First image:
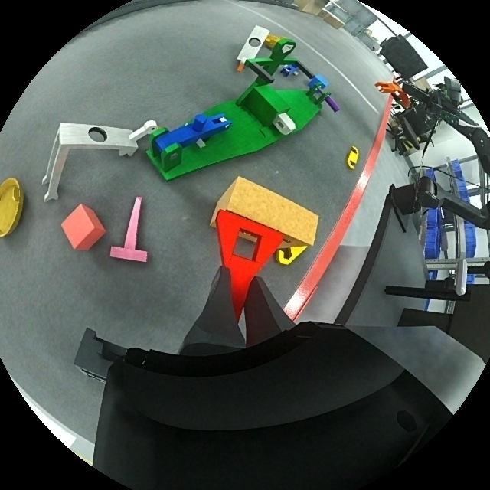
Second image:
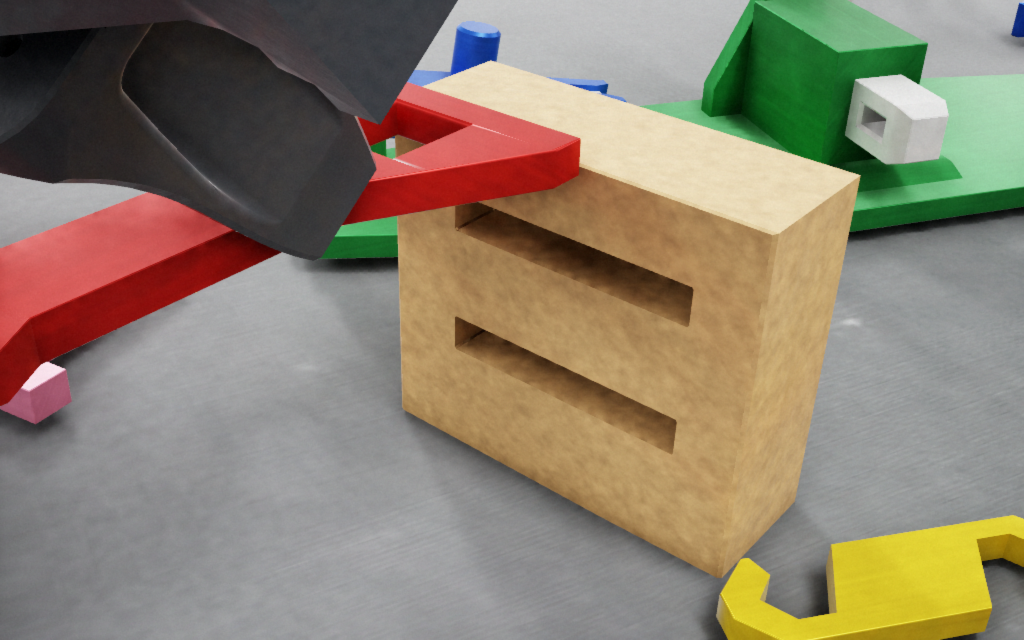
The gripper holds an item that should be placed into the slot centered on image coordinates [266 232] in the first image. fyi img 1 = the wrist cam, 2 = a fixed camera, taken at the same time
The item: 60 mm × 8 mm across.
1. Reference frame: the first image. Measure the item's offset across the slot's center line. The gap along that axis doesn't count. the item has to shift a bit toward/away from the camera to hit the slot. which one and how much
away, 32.2 mm

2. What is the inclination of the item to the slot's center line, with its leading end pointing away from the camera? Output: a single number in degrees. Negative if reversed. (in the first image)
0

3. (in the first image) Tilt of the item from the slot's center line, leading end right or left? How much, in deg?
0°

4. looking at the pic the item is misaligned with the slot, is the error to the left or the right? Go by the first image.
to the left

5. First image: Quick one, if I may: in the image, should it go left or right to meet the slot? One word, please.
right

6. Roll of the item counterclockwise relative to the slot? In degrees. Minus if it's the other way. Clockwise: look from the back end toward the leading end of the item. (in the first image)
1
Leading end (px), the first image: x=252, y=222
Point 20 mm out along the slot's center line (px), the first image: x=260, y=251
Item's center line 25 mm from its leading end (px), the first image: x=244, y=251
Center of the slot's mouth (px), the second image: x=565, y=256
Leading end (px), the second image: x=463, y=117
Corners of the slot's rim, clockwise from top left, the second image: x=455, y=193, x=693, y=287, x=688, y=328, x=455, y=229
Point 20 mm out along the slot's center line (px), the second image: x=503, y=293
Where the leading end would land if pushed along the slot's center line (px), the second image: x=473, y=113
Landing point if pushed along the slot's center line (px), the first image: x=253, y=219
